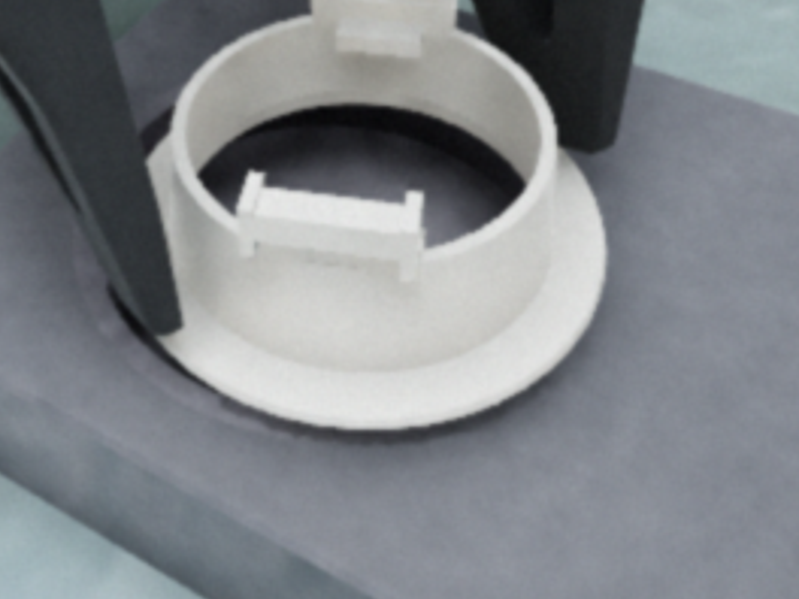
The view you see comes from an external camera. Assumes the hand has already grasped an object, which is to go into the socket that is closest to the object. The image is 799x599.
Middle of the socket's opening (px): [330, 212]
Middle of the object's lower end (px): [358, 225]
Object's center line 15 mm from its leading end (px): [360, 141]
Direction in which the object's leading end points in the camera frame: [0.05, 0.77, 0.64]
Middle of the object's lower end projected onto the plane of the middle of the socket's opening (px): [357, 241]
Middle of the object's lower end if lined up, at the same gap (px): [330, 196]
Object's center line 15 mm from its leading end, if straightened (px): [362, 142]
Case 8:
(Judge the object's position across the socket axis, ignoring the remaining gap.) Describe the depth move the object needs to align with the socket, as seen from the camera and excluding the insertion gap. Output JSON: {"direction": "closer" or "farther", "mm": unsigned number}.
{"direction": "farther", "mm": 5.0}
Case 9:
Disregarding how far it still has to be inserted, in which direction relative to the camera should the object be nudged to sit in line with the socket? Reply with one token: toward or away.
away
